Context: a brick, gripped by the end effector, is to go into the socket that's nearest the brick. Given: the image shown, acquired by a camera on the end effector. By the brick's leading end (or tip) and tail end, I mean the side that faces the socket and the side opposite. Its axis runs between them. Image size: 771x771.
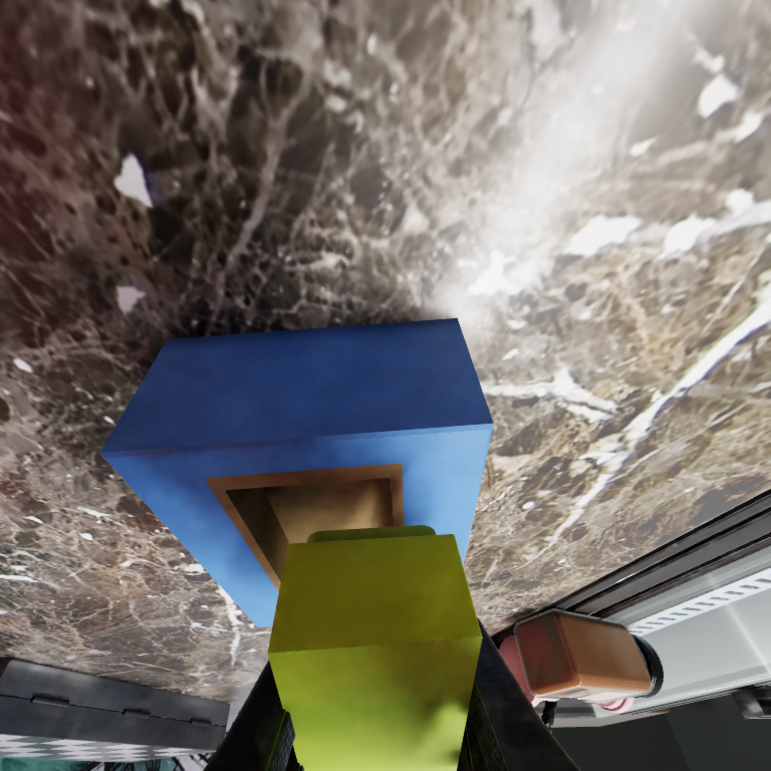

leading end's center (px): (374, 613)
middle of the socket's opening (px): (330, 551)
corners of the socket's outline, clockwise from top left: (224, 490), (390, 477), (398, 591), (291, 599)
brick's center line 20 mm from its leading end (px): (378, 716)
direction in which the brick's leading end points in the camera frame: [-0.06, -0.48, 0.88]
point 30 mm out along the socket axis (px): (324, 685)
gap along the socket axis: 17.8 mm
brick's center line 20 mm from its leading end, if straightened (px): (378, 724)
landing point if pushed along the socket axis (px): (372, 540)
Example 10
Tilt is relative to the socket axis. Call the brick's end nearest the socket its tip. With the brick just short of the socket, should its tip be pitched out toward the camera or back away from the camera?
Out toward the camera
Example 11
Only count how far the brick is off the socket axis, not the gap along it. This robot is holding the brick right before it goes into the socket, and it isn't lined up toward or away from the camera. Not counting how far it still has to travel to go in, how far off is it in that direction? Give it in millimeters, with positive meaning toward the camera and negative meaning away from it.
+6.3 mm
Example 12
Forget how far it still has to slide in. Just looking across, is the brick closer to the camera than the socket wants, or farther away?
closer
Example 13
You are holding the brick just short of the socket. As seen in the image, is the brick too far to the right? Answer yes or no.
Yes
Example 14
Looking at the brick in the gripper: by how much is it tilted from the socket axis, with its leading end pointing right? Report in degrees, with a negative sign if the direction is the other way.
0
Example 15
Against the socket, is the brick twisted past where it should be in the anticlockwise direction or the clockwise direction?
clockwise
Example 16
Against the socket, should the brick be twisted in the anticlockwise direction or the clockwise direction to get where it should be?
anticlockwise
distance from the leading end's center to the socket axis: 13.1 mm
